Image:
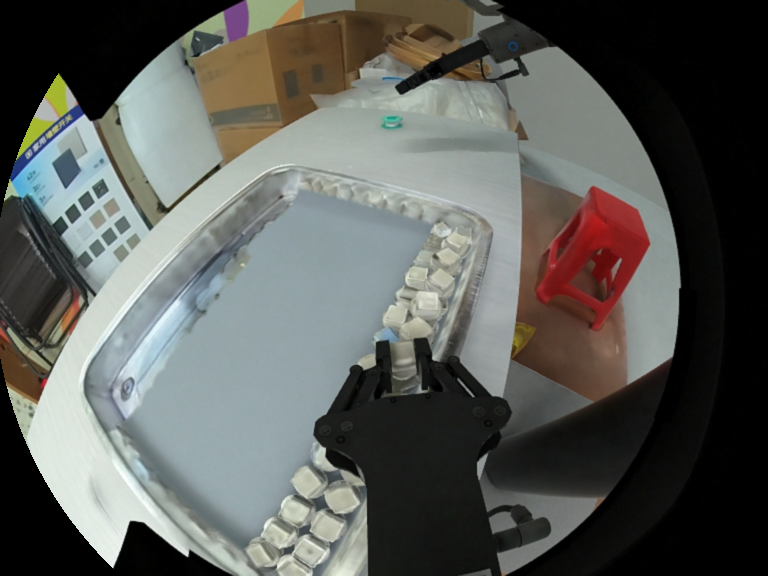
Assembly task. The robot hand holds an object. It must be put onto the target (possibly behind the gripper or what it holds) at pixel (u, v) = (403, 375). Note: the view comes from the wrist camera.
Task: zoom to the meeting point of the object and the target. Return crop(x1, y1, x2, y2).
crop(350, 320, 450, 420)
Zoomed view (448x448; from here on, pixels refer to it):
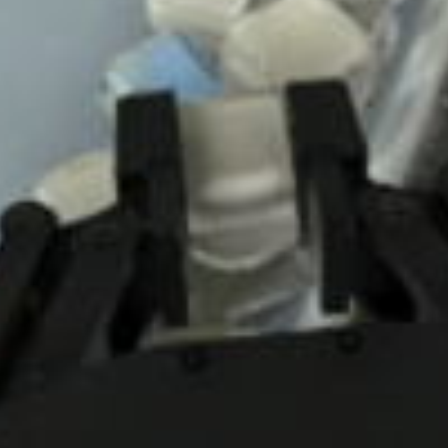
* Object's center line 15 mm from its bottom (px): (233,181)

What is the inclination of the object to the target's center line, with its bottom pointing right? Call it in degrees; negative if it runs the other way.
+1

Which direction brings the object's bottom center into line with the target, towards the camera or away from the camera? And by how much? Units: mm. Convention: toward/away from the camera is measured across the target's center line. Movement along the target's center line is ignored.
2 mm towards
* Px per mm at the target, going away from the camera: 5.4
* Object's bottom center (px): (231,216)
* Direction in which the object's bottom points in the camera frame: [0.04, 0.62, 0.78]
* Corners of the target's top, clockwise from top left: (159,217), (270,178), (316,282), (202,324)

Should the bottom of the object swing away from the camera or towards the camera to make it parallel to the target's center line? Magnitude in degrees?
1° away

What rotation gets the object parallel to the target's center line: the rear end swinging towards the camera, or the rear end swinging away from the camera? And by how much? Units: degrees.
1° towards
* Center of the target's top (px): (237,249)
